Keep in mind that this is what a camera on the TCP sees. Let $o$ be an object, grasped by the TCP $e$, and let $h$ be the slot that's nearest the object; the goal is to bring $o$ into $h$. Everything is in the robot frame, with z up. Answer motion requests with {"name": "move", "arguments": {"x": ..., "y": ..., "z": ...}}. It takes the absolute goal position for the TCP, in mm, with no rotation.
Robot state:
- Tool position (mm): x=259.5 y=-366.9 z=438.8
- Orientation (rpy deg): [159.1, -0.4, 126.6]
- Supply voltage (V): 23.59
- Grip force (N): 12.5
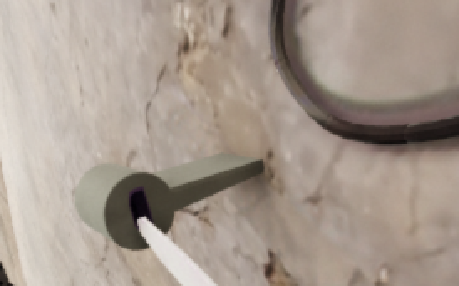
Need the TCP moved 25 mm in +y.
{"name": "move", "arguments": {"x": 259.5, "y": -341.9, "z": 438.8}}
